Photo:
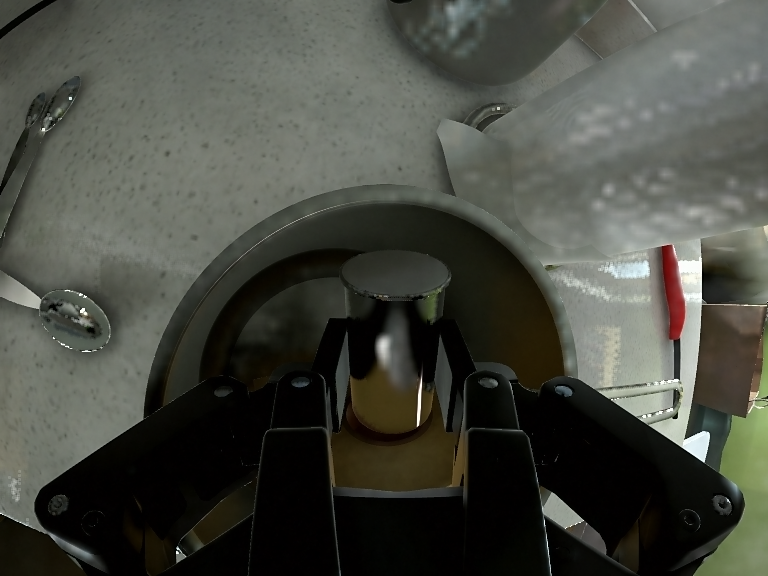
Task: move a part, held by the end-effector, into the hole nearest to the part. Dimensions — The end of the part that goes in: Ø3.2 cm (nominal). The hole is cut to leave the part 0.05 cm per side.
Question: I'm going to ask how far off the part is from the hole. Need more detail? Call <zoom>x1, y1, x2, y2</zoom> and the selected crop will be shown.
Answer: <zoom>250, 190, 530, 470</zoom>
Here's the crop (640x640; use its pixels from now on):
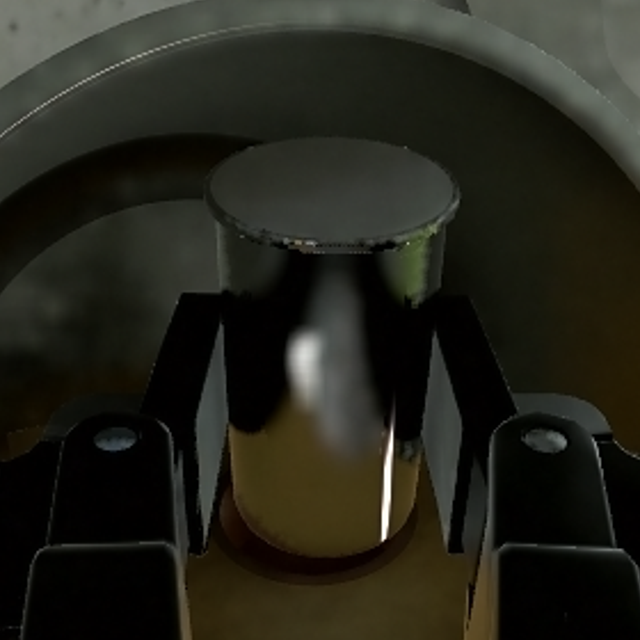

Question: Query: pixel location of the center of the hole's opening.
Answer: (312, 507)

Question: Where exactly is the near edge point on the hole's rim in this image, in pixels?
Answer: (310, 575)

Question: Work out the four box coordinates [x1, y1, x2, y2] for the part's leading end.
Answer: [234, 432, 414, 561]

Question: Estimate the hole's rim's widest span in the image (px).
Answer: 184

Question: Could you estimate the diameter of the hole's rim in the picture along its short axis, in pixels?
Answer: 124

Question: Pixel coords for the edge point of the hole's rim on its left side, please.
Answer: (220, 505)

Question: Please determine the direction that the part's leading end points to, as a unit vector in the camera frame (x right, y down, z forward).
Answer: [0.00, 0.89, 0.46]

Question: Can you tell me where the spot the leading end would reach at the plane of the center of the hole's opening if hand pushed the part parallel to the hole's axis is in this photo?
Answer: (324, 506)

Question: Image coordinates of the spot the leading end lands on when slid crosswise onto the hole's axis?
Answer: (312, 493)

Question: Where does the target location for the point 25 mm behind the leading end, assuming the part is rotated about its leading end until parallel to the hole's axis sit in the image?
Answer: (326, 376)

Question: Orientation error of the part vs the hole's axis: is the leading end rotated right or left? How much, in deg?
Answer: 0°

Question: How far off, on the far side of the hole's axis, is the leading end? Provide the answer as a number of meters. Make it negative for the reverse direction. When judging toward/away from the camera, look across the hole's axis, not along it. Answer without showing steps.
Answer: +0.0005

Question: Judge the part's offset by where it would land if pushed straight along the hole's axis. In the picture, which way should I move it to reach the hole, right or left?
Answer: left

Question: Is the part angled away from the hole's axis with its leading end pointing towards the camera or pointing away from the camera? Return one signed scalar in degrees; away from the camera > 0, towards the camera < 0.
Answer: +4
